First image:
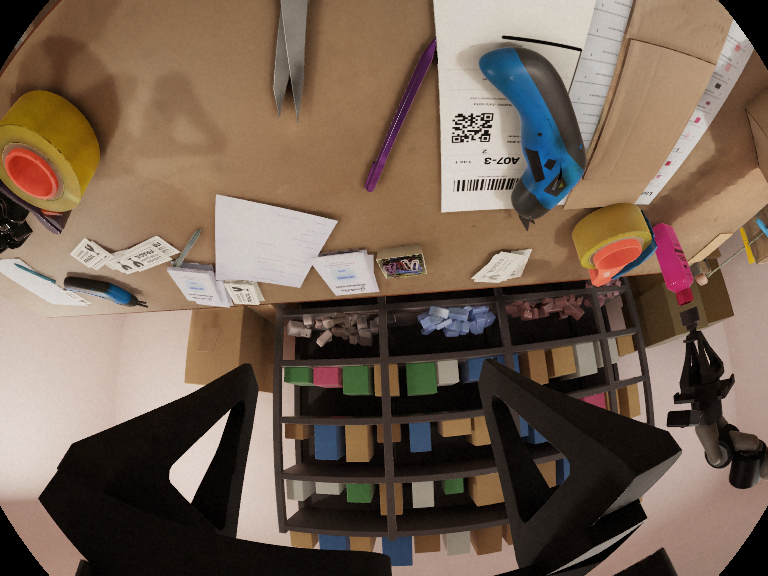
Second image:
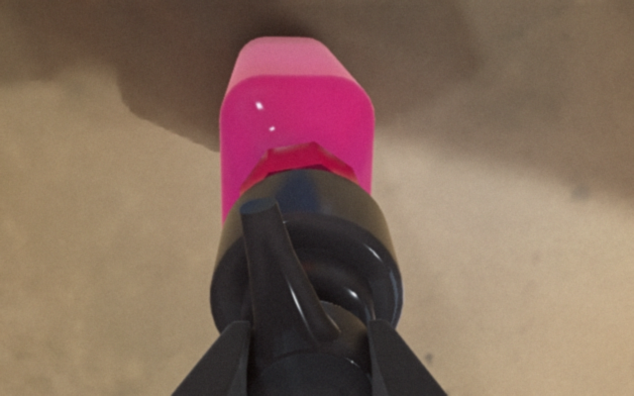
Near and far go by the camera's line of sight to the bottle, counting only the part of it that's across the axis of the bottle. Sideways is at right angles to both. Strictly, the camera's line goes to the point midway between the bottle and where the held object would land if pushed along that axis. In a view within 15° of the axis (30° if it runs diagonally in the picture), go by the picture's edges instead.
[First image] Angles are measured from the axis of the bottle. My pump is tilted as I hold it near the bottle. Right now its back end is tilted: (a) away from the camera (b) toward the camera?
a
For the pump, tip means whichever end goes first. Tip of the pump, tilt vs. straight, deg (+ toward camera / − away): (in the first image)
5°
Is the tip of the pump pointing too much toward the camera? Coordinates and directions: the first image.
Yes
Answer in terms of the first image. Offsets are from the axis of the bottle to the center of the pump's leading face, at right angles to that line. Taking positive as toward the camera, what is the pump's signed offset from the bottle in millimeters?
-0.6 mm
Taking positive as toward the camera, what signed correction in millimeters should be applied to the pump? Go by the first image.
+0.6 mm
